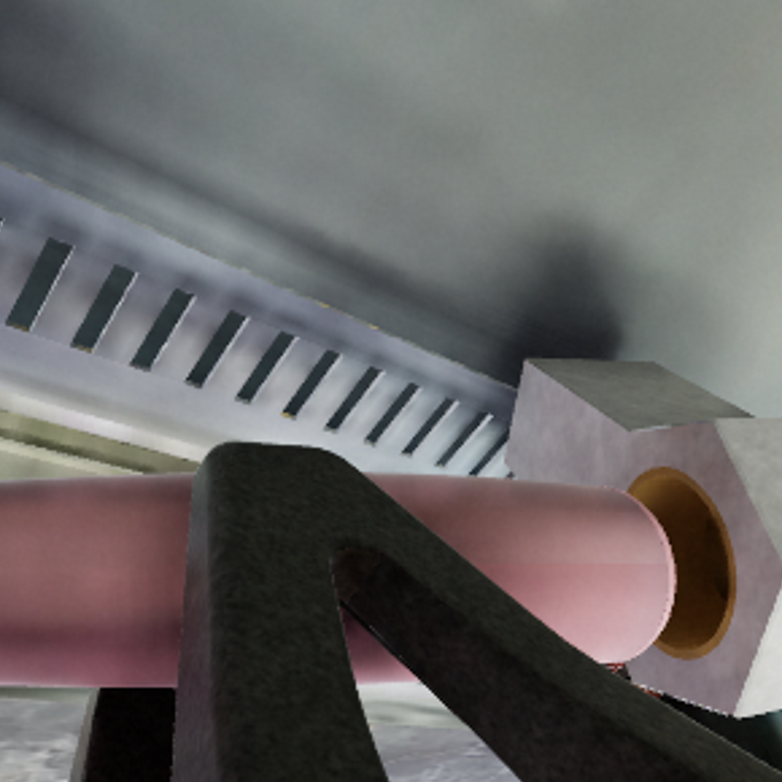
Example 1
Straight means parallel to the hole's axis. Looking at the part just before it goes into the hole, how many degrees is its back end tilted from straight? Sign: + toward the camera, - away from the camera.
+21°
